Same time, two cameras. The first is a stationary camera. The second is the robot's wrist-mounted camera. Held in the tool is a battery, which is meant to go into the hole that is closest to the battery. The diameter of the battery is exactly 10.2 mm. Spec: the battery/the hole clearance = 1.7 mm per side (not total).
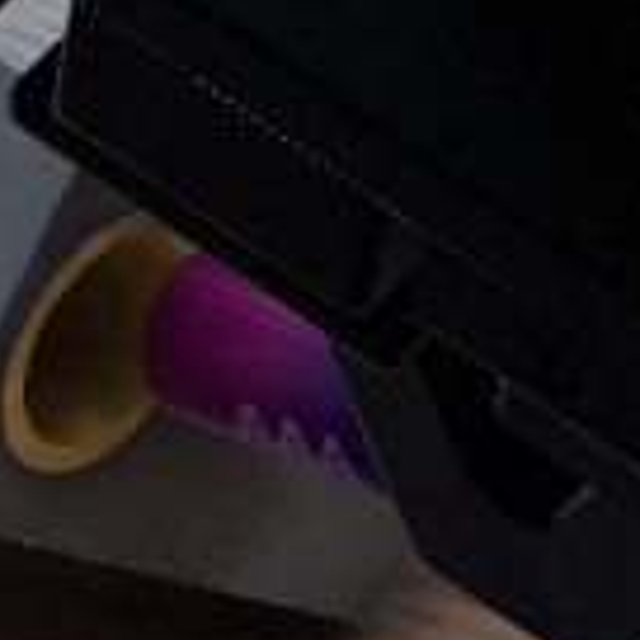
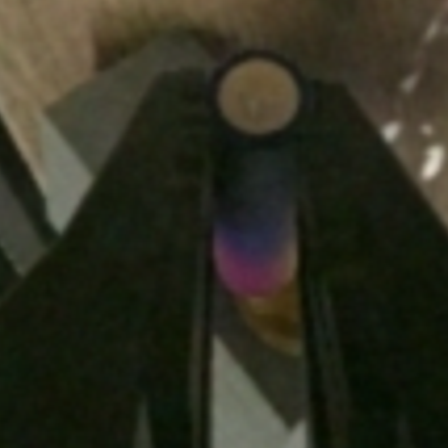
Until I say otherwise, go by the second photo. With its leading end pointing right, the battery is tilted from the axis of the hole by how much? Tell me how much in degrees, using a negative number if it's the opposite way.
3

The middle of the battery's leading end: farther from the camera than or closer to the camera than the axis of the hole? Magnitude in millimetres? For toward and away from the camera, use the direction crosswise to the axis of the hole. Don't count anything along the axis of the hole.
farther, 0.8 mm

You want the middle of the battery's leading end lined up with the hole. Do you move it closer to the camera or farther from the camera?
closer

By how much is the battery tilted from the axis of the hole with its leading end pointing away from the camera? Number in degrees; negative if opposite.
8

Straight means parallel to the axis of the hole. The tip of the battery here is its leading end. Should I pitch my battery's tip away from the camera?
No.

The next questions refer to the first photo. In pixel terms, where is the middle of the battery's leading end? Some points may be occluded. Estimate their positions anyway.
(188, 323)

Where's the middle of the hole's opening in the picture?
(105, 341)

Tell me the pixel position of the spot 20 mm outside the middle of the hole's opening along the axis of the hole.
(359, 497)

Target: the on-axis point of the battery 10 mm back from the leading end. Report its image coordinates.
(322, 376)

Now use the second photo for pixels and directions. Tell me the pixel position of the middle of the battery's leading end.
(255, 256)

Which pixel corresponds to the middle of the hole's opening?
(299, 282)

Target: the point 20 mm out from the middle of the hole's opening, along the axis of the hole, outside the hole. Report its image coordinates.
(322, 203)

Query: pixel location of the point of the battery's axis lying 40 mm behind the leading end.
(258, 112)

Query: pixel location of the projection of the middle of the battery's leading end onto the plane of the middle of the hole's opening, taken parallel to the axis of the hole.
(255, 260)

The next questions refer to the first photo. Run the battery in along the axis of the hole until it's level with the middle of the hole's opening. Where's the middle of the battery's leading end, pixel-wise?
(176, 316)

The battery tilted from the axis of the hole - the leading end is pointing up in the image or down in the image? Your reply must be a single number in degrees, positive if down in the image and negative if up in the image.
8

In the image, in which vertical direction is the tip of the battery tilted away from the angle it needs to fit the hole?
Down
